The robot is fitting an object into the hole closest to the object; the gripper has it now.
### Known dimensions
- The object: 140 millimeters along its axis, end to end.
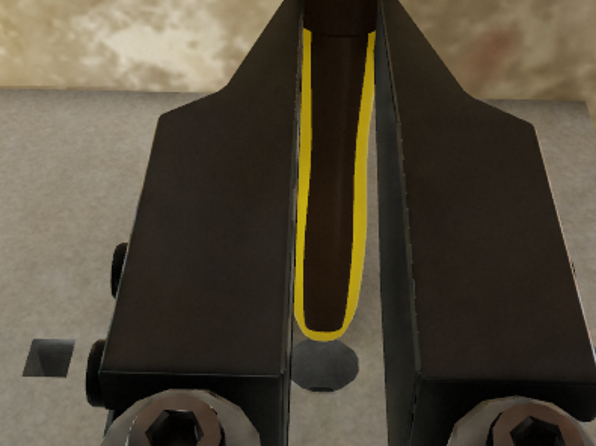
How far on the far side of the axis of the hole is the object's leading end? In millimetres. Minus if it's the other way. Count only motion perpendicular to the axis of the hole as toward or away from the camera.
5.1

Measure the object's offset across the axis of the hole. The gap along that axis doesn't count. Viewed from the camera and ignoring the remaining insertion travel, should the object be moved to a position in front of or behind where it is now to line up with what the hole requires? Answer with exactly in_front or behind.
in_front

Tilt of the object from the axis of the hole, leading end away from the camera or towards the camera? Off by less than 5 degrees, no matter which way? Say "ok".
ok

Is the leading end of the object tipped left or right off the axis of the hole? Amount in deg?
left, 1 degree

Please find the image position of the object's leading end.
(322, 334)

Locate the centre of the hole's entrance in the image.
(321, 364)

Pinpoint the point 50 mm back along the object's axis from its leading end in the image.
(334, 106)

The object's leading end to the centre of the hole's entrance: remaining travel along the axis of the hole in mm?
0.9 mm

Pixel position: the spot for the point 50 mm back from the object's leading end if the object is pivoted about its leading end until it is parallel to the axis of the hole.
(330, 111)

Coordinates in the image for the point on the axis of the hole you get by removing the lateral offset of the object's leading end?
(321, 361)

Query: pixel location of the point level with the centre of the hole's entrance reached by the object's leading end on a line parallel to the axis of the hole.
(322, 338)
